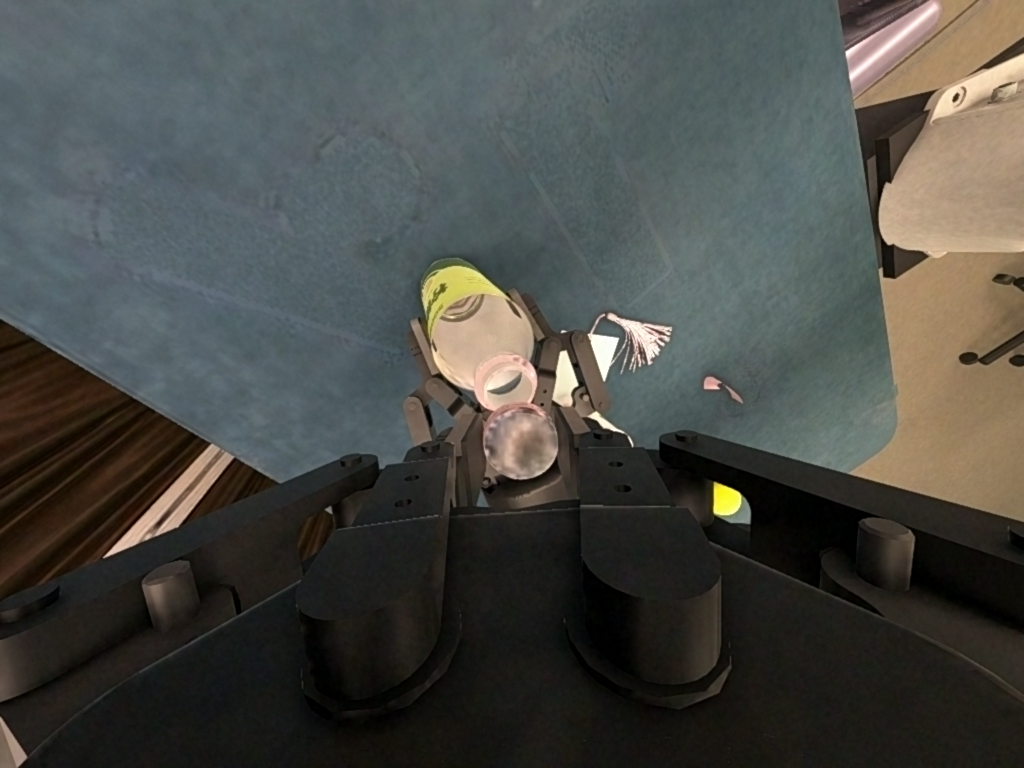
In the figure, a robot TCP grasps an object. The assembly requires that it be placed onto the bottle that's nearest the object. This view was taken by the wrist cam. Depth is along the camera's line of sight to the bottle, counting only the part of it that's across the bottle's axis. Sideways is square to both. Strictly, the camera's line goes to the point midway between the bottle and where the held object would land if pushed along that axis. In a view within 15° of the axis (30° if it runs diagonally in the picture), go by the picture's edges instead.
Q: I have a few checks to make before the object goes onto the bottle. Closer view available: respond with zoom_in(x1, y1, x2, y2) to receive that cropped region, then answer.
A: zoom_in(400, 330, 580, 510)
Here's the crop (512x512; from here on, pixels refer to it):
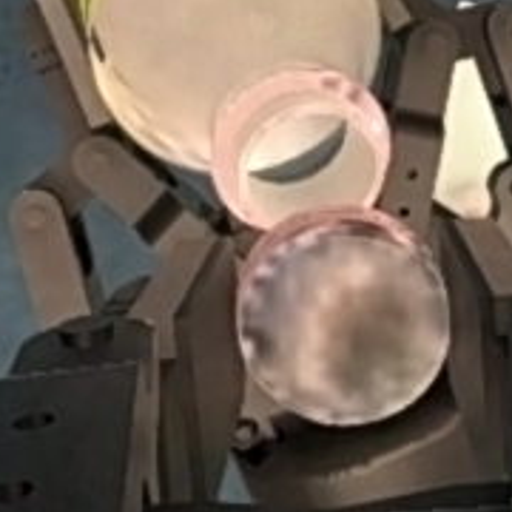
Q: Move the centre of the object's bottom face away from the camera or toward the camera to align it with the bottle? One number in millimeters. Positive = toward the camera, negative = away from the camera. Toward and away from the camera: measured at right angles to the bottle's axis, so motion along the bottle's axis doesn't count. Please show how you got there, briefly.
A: Leading end at (340, 304), bottle at (312, 174)
Gap along the axis ≈ 33.1 mm
Pushed straight on, it lands at (294, 192)
Its miss has a component of 9.9 px away from the camera
Scale that way ≈ 5.31 px/mm
Offset = 9.9 / 5.31 = 1.9 mm
So: 1.9
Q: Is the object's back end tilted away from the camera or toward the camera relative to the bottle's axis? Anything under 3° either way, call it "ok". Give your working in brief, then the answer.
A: Leading end at (340, 304)
10 mm back along its center line: (340, 330)
If it were straight, that would be at (358, 348)
The difference has a component of 20.8 px toward the camera
At about 6.3 px/mm, that's 20.8 / 6.3 = 3.3 mm
Its back end leans asin(3.3 / 10) = 19° that way, so its leading end points away from the camera
So: Toward
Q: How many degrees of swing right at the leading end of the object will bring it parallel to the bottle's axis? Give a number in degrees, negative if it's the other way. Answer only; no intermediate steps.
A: -7
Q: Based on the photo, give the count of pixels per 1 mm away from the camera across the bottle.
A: 5.3
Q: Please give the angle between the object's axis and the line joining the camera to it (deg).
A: 18
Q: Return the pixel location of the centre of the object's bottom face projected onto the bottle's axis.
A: (362, 282)
